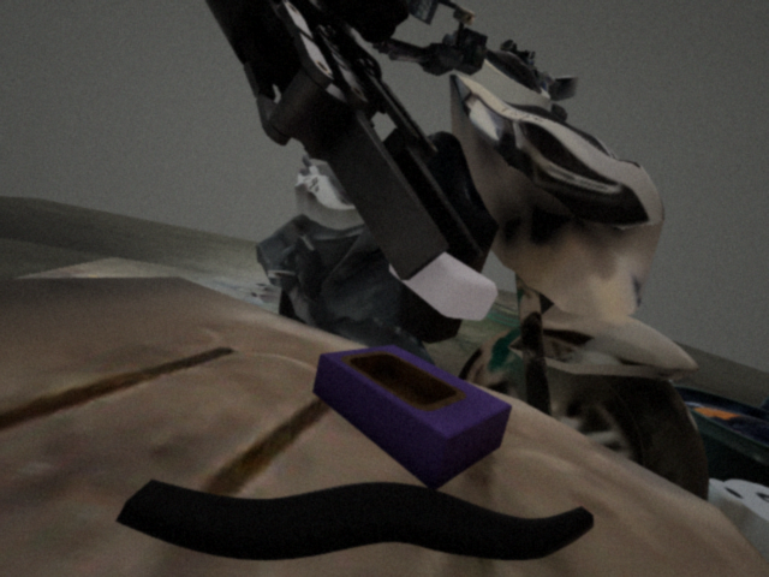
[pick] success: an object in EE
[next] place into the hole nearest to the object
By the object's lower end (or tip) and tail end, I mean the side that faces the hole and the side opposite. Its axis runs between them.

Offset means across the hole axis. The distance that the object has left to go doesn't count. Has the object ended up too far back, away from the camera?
Yes

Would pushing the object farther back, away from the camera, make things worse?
Yes

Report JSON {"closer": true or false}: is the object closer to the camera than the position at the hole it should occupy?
{"closer": false}

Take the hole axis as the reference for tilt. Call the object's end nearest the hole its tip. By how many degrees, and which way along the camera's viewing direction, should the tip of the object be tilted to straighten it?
7° toward the camera

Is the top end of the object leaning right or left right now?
Right

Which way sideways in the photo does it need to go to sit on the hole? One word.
left

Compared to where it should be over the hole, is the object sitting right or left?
right
